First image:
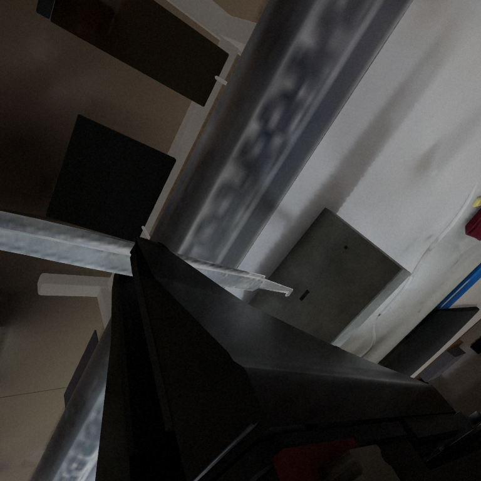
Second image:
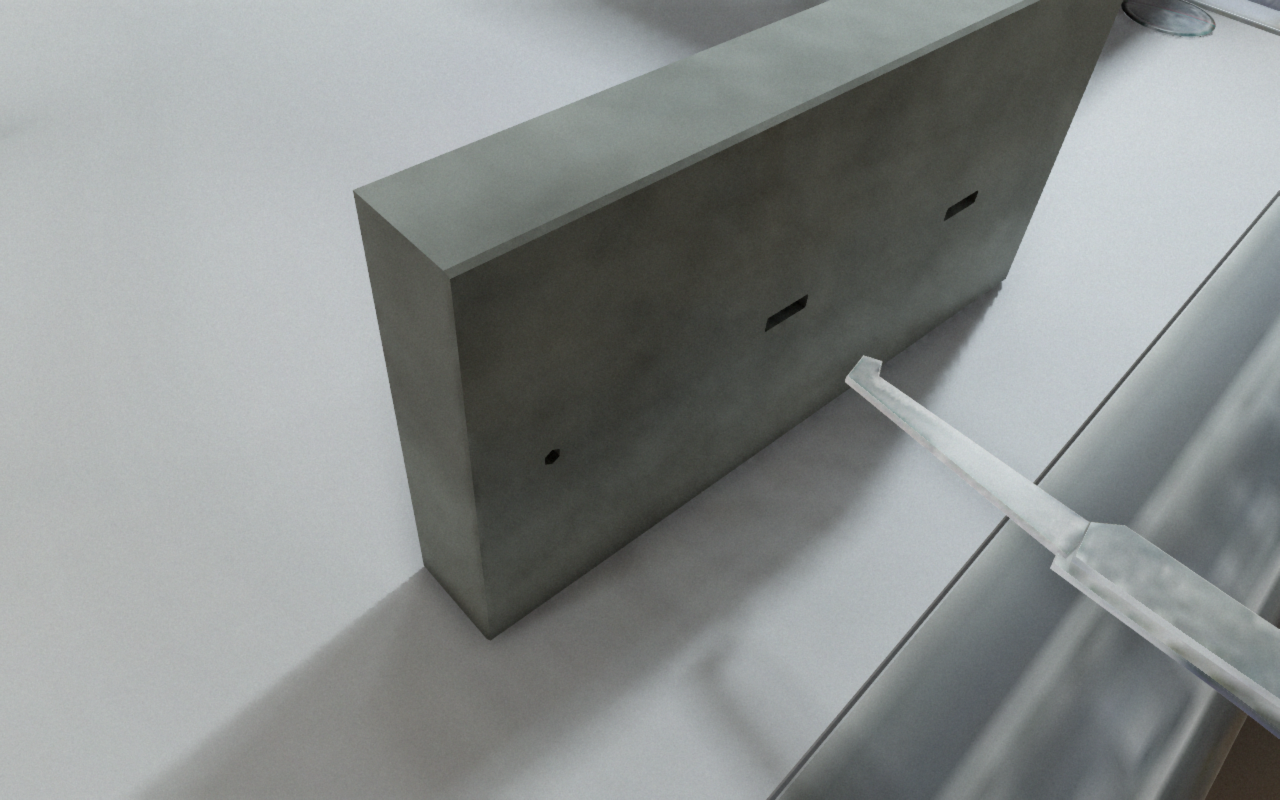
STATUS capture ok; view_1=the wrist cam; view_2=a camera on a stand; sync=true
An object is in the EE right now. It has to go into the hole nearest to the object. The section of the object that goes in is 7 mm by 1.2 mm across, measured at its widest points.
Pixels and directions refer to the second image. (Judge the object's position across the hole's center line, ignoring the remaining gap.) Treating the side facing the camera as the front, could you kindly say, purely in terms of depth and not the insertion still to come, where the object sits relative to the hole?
Behind it

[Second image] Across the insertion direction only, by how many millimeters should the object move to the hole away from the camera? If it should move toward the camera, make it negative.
-3.1 mm

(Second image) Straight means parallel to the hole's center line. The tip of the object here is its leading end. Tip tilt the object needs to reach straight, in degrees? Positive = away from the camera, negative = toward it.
-3.2°
